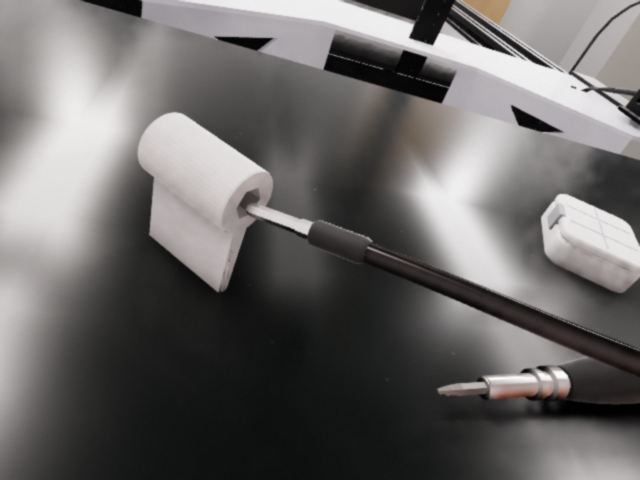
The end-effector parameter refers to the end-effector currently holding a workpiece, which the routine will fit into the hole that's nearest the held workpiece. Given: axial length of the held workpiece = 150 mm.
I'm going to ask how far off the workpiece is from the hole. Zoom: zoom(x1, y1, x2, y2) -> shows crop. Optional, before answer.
zoom(200, 140, 360, 300)
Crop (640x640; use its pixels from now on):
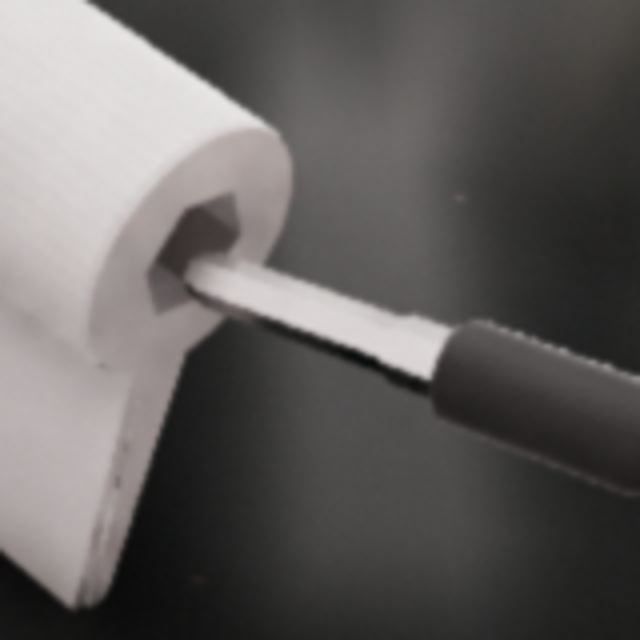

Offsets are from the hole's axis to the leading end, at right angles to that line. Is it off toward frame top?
No

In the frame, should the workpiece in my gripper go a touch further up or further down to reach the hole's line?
up

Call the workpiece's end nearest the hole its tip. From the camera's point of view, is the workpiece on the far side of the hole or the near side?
The near side

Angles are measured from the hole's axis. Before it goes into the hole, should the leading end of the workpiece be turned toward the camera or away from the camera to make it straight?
toward

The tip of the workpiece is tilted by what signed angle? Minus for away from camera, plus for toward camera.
-4°

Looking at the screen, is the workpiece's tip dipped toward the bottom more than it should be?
Yes

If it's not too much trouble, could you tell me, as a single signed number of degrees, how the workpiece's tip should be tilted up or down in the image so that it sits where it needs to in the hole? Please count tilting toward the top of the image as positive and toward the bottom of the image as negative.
+13°
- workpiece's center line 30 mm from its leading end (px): (584, 420)
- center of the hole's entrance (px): (194, 253)
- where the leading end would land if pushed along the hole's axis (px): (171, 255)
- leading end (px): (195, 273)
